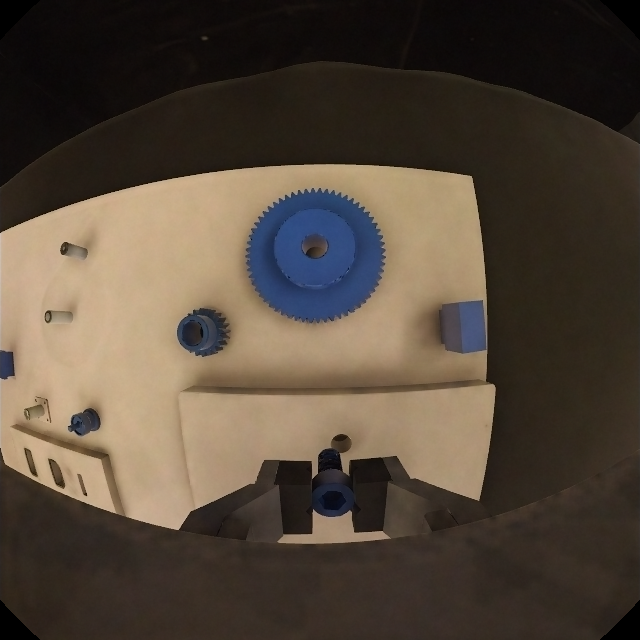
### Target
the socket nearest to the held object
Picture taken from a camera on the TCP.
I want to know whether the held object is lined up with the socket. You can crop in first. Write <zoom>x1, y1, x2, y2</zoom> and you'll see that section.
<zoom>250, 400, 380, 530</zoom>
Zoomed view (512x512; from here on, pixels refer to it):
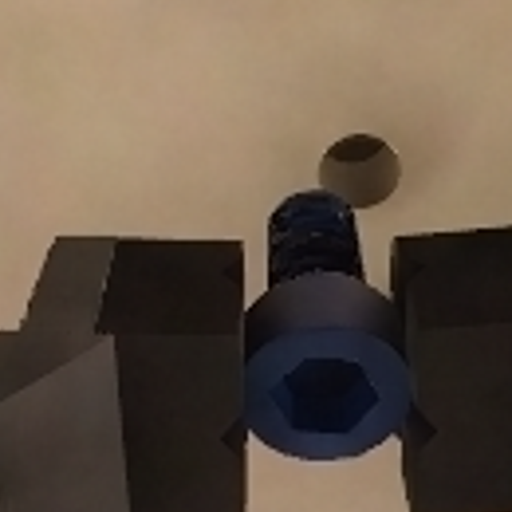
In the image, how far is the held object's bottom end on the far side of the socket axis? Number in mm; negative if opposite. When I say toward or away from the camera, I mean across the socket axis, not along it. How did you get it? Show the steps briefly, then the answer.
Leading end at [312, 226], socket at [359, 172]
Gap along the axis ≈ 22.2 mm
Pushed straight in, it lands at [306, 139]
Its miss has a component of 39.2 px towards the camera
Scale that way ≈ 8.07 px/mm
Offset = 39.2 / 8.07 = 4.9 mm
So: -4.9
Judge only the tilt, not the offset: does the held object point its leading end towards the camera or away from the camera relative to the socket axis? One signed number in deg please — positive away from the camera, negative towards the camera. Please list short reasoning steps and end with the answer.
If it were straight, the held object would be seen about 26° from end-on
It's seen about 27° from end-on
Its tail end leans 27 - 26 = 1° away from the camera, so its leading end points towards the camera
So: -1
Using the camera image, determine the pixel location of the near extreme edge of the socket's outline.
[355, 136]
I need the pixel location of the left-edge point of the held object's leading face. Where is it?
[267, 231]
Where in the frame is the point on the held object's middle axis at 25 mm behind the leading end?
[321, 373]
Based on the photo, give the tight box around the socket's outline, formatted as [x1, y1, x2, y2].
[318, 136, 399, 208]
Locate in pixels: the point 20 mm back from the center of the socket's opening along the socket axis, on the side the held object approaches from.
[373, 252]
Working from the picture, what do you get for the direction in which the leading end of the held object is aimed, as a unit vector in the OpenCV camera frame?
[0.00, 0.00, 1.00]
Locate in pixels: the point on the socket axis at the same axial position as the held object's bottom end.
[375, 263]
